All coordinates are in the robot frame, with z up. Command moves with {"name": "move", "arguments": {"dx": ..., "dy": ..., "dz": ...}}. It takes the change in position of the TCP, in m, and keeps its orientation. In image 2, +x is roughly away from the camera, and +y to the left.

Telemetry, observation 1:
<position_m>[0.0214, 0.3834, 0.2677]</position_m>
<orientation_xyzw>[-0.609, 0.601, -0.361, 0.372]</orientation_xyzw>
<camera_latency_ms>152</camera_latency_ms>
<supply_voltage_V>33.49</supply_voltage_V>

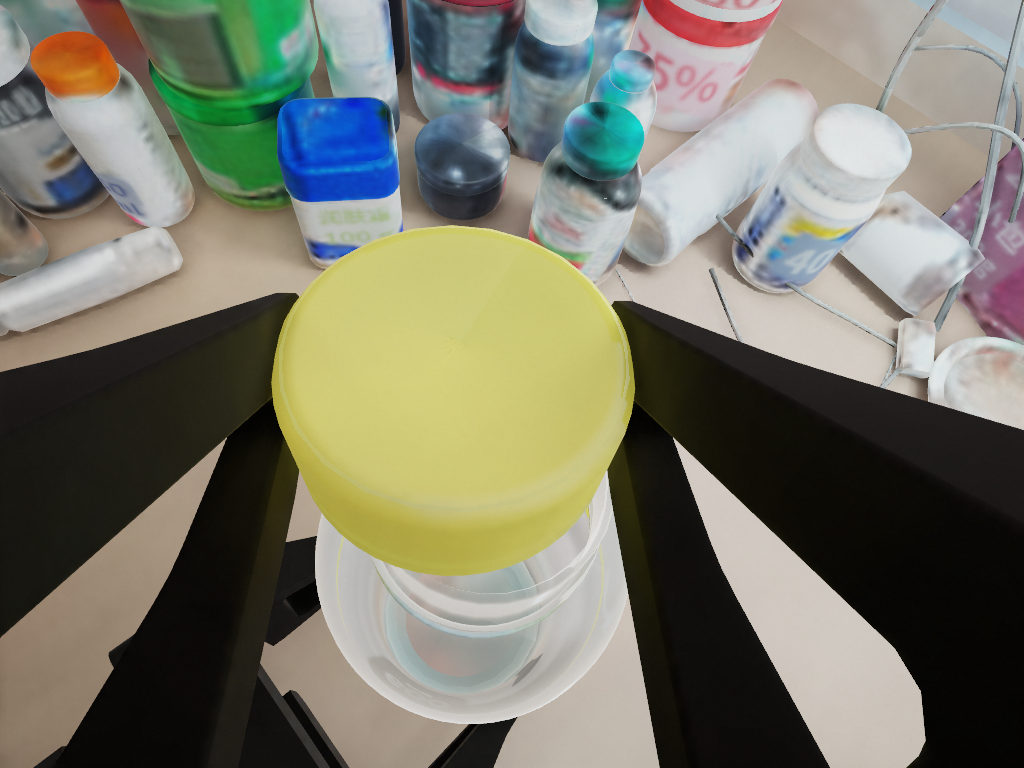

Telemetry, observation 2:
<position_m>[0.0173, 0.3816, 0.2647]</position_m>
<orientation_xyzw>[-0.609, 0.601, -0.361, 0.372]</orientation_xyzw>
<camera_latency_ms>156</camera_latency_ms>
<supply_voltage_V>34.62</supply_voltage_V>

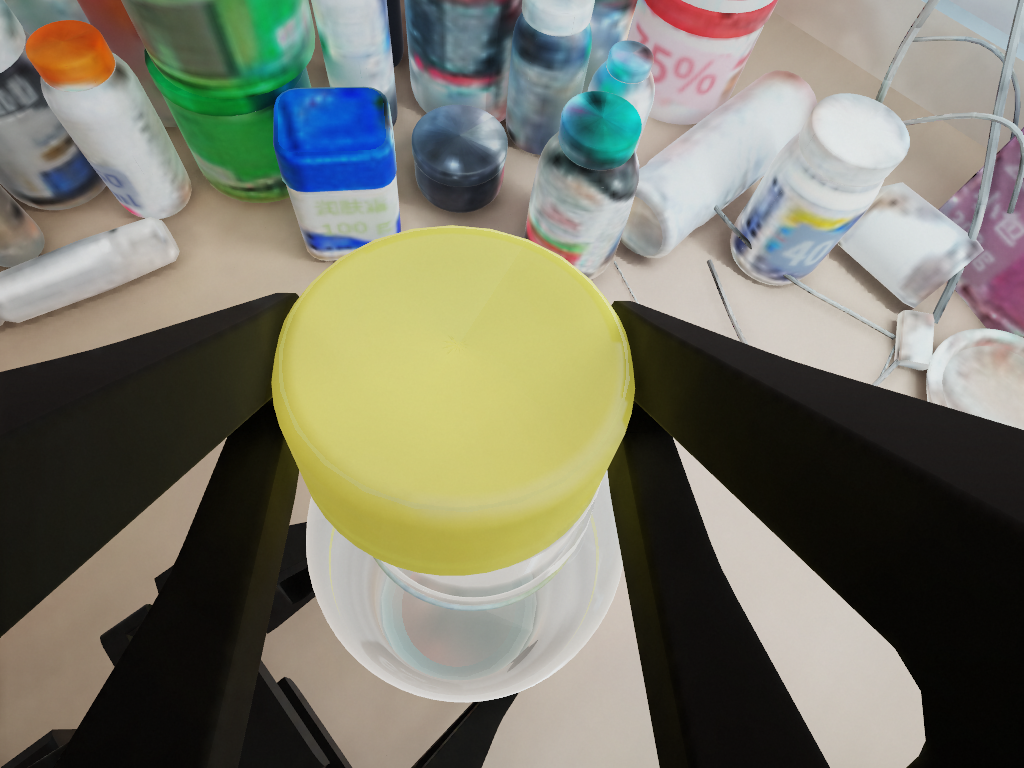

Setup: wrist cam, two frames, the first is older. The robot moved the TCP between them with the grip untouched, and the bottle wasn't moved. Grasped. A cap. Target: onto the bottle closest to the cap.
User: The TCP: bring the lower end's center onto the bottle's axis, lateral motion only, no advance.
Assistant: {"name": "move", "arguments": {"dx": 0.0000, "dy": -0.0033, "dz": 0.0000}}
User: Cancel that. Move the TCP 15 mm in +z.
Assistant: {"name": "move", "arguments": {"dx": 0.0000, "dy": 0.0000, "dz": 0.0150}}
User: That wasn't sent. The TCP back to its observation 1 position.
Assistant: {"name": "move", "arguments": {"dx": 0.0041, "dy": 0.0018, "dz": 0.0030}}
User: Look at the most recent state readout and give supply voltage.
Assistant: 34.62 V
